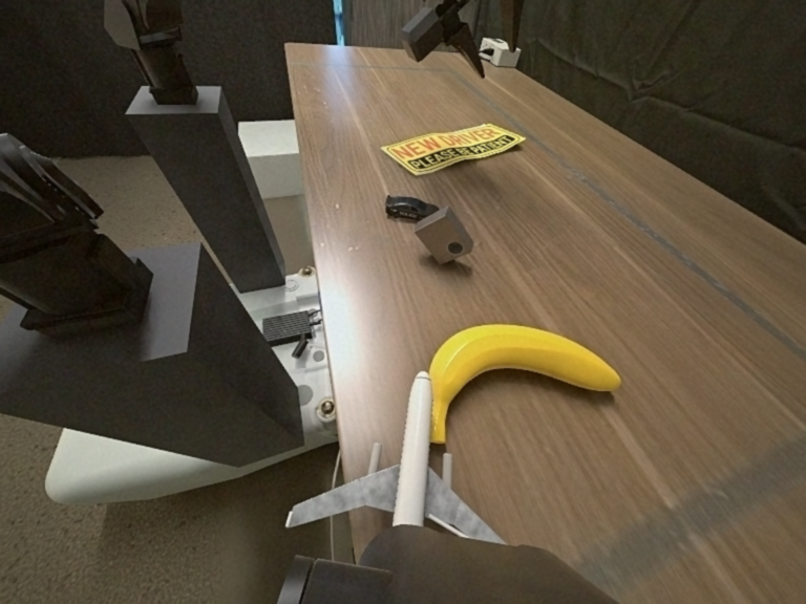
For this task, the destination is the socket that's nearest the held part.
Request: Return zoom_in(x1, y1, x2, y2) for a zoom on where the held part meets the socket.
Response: zoom_in(270, 130, 630, 490)
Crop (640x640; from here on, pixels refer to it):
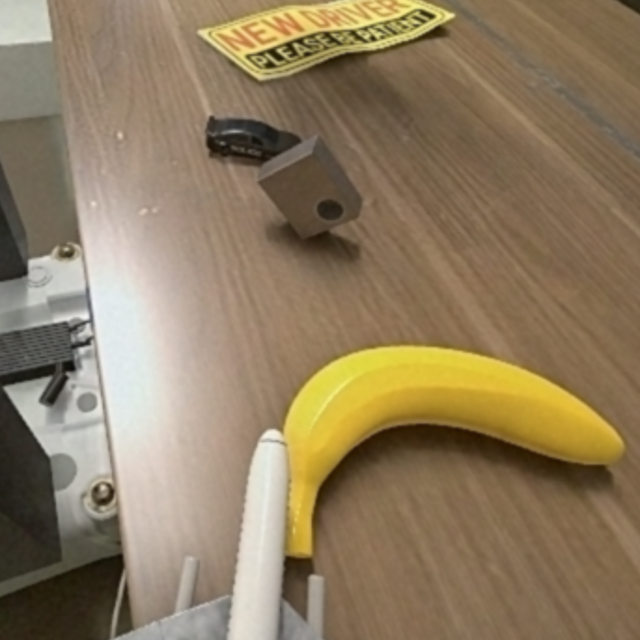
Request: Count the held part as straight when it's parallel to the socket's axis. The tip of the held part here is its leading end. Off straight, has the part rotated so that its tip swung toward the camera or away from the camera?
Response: Toward the camera
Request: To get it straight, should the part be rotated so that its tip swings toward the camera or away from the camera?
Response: Away from the camera
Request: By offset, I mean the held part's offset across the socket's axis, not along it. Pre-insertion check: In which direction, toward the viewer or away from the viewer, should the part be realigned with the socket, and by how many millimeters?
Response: Away from the viewer, 14.4 mm
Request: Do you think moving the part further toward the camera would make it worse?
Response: Yes
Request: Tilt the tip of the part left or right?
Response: Right
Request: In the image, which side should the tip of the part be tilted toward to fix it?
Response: Right
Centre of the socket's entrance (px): (329, 210)
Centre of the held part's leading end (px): (274, 429)
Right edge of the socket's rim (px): (342, 213)
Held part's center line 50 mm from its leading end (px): (260, 575)
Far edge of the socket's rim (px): (327, 220)
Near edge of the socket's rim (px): (332, 199)
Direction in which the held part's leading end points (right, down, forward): [0.14, -0.82, 0.55]
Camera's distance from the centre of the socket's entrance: 29.6 cm
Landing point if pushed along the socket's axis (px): (340, 192)
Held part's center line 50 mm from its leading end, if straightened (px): (235, 567)
